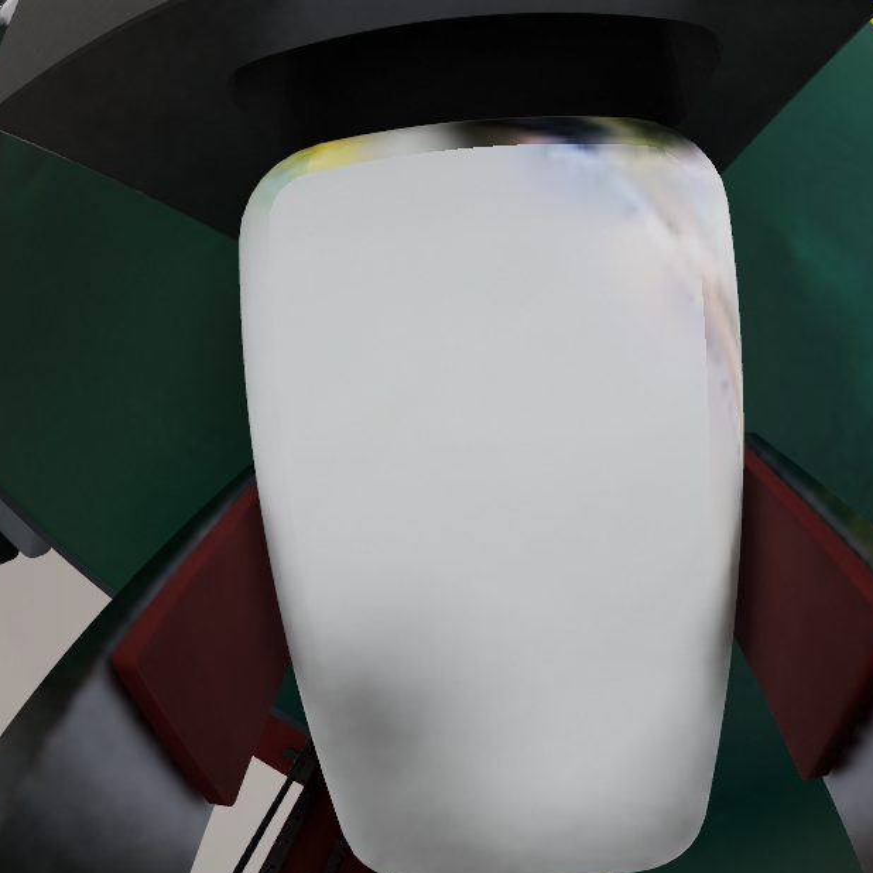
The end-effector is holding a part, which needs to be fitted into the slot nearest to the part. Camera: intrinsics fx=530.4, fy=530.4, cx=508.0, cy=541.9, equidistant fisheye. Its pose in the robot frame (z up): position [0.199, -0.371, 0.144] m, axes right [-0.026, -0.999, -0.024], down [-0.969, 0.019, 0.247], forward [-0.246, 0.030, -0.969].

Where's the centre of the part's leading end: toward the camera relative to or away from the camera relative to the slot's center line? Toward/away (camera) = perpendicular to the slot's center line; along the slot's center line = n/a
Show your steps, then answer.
Leading end at (478, 152), slot at (475, 85)
Gap along the axis ≈ 9.0 mm
Pushed straight in, it lands at (475, 104)
Its miss has a component of 18.5 px away from the camera
Scale that way ≈ 3.5 px/mm
Offset = 18.5 / 3.5 = 5.3 mm
Final answer: Away
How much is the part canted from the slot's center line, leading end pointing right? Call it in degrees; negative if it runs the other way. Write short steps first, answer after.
Leading end at (478, 152)
50 mm back along its center line: (500, 489)
If it were straight, that would be at (498, 490)
The difference has a component of 2.5 px right
At about 7.13 px/mm, that's 2.5 / 7.13 = 0.4 mm
Its rear end leans asin(0.4 / 50) = 0° that way
Final answer: 0
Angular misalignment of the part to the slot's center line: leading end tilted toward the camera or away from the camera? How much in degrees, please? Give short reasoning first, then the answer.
If it were straight, the part would be seen about 62° from end-on
It's seen about 63° from end-on
Its rear end leans 63 - 62 = 1° away from the camera, so its leading end points toward the camera
Final answer: 1° toward
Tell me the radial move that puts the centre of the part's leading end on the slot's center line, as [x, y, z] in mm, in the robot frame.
[0.0, -0.4, 5.3]
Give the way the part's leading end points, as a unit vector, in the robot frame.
[1.00, 0.04, 0.02]
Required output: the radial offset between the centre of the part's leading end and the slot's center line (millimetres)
5.3
